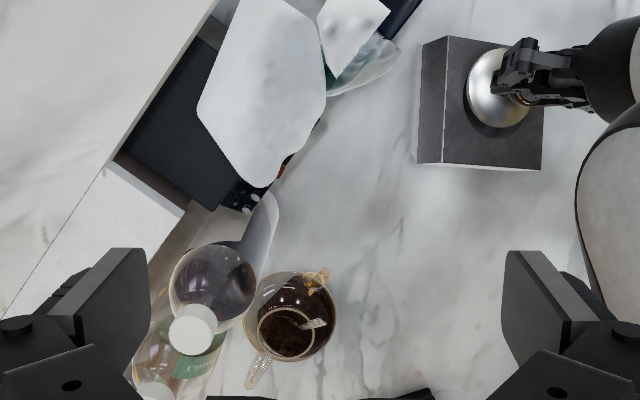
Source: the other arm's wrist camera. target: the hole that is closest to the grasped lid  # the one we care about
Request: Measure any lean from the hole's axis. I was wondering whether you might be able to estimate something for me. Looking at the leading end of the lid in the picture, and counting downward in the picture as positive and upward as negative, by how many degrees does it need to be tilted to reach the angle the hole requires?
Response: +3°

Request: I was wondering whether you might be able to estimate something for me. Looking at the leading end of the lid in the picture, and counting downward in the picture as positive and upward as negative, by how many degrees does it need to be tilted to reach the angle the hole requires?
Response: +3°

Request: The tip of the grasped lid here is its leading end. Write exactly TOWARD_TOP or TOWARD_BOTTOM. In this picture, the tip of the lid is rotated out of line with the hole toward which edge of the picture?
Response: TOWARD_TOP

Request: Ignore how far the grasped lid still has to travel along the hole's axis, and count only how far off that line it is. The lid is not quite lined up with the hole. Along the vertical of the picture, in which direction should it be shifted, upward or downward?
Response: Downward

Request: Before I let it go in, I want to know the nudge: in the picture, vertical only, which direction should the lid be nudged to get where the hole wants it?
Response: Down

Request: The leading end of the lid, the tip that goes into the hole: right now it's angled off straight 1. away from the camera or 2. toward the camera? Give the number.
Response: 1

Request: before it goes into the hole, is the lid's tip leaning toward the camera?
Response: no

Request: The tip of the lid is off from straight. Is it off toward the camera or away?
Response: away
